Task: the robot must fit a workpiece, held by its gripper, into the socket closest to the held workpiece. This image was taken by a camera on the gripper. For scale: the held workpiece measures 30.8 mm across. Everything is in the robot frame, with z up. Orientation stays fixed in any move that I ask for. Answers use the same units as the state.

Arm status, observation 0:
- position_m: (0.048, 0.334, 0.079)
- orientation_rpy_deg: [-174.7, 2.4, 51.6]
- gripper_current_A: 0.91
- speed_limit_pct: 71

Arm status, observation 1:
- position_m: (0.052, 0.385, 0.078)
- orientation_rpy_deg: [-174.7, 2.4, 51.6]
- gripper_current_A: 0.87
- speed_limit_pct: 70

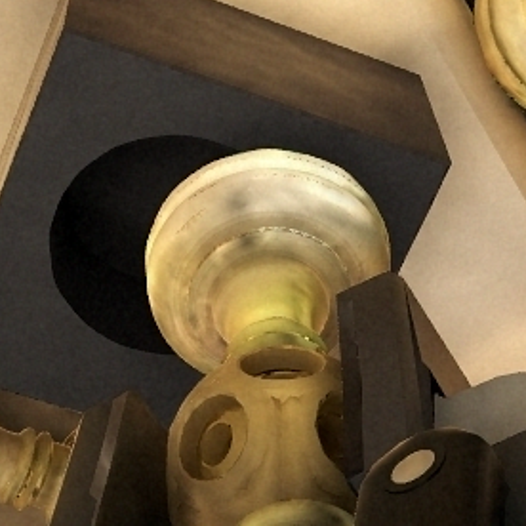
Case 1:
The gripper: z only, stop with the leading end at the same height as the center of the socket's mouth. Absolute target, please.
(0.052, 0.385, 0.066)
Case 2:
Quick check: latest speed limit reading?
70%
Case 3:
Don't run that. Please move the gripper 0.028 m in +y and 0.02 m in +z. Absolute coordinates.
(0.052, 0.413, 0.098)
